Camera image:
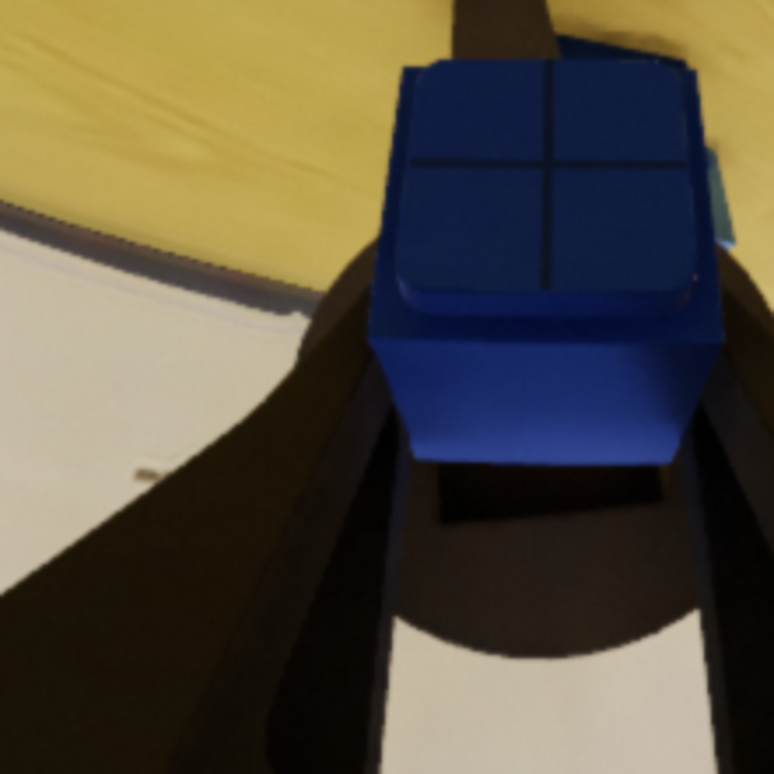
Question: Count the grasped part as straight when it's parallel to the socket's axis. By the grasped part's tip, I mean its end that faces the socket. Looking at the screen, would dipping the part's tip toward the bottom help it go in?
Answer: No

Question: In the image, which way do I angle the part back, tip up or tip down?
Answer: Tip up

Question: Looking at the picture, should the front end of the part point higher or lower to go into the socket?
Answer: higher

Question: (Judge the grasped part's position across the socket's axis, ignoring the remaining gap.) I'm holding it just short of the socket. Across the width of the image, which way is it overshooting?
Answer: To the right.

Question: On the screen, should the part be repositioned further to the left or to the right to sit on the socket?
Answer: It should be repositioned further to the left.

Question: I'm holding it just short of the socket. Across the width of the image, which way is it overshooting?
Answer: To the right.

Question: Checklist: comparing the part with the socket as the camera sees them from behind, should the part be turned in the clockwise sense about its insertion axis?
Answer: No

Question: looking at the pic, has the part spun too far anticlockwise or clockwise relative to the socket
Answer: clockwise

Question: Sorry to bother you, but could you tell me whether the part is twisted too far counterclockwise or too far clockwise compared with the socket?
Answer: Clockwise
